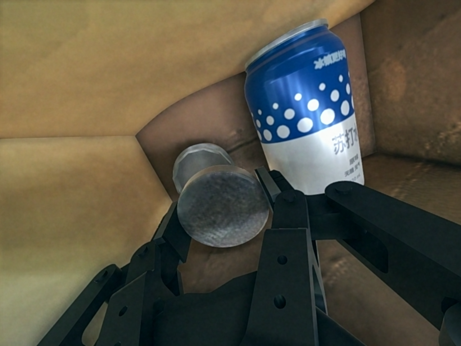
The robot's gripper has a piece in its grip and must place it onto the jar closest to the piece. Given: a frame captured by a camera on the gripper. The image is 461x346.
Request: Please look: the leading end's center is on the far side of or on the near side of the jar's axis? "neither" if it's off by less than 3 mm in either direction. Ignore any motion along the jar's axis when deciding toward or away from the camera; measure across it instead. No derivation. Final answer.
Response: Far side

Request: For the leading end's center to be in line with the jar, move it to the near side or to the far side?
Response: Near side

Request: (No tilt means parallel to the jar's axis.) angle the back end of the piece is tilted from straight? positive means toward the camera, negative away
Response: -4.9°

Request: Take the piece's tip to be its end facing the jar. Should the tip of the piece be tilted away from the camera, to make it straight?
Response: Yes
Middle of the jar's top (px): (203, 178)
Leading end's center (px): (223, 203)
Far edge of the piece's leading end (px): (218, 235)
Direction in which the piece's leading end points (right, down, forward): [-0.04, -0.39, 0.92]
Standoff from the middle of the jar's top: 27 mm
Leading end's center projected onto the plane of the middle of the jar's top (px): (223, 187)
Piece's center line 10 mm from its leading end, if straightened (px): (223, 211)
